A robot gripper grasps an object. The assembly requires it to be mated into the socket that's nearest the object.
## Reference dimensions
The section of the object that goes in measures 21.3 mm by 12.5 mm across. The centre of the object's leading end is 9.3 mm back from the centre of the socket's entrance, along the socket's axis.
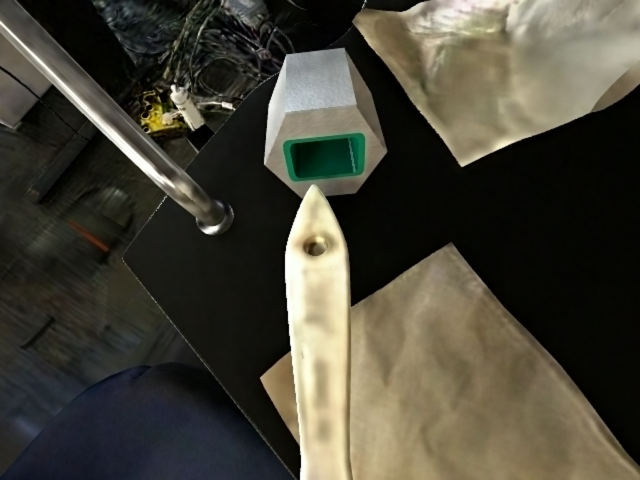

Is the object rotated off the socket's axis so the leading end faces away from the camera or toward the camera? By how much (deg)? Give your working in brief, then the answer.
Leading end at (315, 193)
50 mm back along its center line: (321, 311)
If it were straight, that would be at (321, 310)
The difference has a component of 1.4 px away from the camera
At about 1.31 px/mm, that's 1.4 / 1.31 = 1.1 mm
Its tail end leans asin(1.1 / 50) = 1° that way, so its leading end points toward the camera
=> Toward, 1°
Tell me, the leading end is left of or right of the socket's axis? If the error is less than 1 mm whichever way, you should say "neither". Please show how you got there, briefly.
Leading end at (315, 193), socket at (325, 159)
Gap along the axis ≈ 9.3 mm
Pushed straight in, it lands at (314, 177)
Its miss has a component of 12.6 px left
Scale that way ≈ 2.45 px/mm
Offset = 12.6 / 2.45 = 5.1 mm
=> Left
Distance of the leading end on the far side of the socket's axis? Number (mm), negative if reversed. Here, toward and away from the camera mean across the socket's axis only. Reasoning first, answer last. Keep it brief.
Leading end at (315, 193), socket at (325, 159)
Gap along the axis ≈ 9.3 mm
Pushed straight in, it lands at (314, 177)
Its miss has a component of 17.9 px away from the camera
Scale that way ≈ 1.9 px/mm
Offset = 17.9 / 1.9 = 9.4 mm
=> 9.4
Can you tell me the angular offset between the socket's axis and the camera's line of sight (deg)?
39°
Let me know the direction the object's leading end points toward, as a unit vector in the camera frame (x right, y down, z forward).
[-0.05, -0.82, 0.57]
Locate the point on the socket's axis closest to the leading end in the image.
(326, 175)
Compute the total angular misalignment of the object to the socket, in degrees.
1°
